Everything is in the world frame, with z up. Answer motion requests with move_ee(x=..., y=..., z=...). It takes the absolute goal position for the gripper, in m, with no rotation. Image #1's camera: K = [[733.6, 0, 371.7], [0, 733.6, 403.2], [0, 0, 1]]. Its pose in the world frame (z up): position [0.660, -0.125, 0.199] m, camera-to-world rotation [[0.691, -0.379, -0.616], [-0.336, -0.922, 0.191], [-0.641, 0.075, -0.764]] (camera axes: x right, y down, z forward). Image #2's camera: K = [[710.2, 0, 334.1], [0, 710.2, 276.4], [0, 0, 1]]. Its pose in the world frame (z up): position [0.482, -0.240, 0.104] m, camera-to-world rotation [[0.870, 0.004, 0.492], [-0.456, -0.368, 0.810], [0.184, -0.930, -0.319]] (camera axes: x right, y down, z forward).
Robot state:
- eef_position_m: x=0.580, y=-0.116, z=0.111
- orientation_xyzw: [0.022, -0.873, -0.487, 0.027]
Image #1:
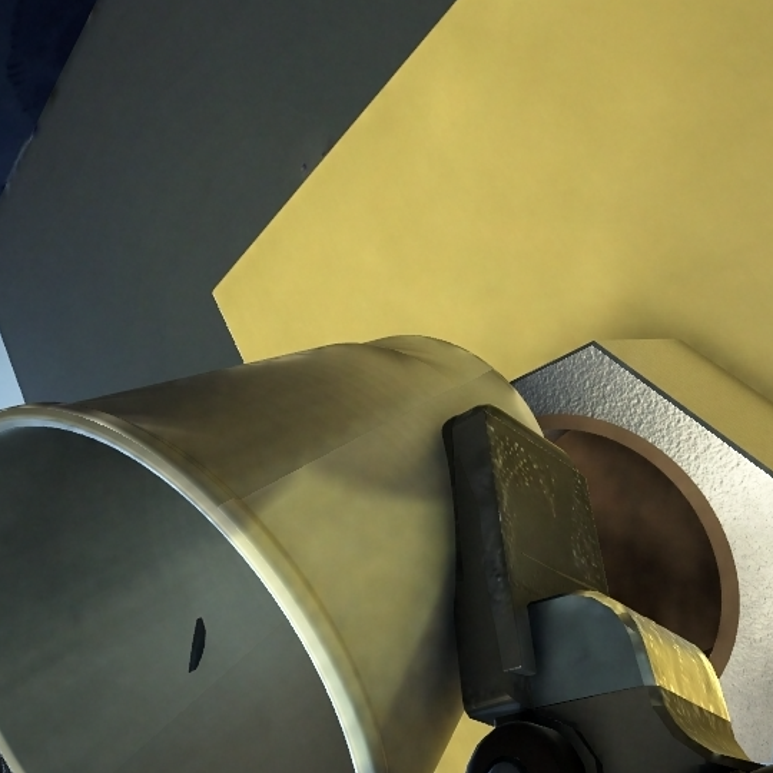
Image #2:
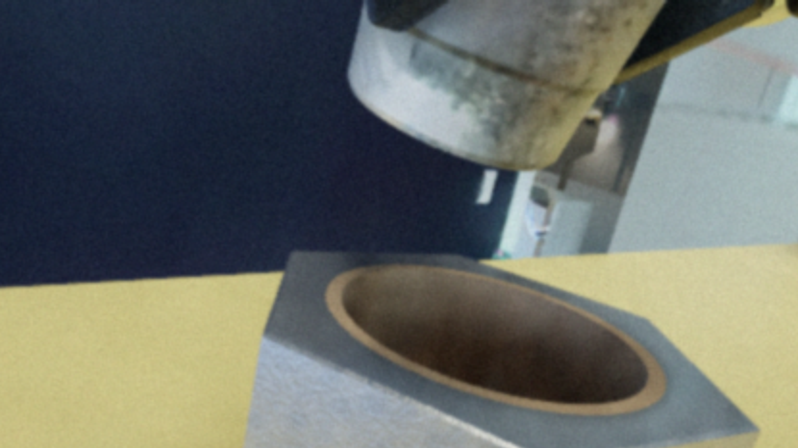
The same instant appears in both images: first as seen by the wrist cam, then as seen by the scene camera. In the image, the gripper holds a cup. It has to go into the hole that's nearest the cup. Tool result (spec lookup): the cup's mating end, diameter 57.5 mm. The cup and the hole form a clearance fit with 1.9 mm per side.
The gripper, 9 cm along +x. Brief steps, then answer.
Now at x=0.580, y=-0.116, z=0.111
Move by x=0.090, y=0.000, z=0.000
x: 0.580 + 0.090 = 0.670
y: -0.116 + 0.000 = -0.116
z: 0.111 + 0.000 = 0.111
Final answer: move_ee(x=0.670, y=-0.116, z=0.111)

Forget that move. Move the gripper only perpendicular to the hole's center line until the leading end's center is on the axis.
move_ee(x=0.579, y=-0.145, z=0.111)
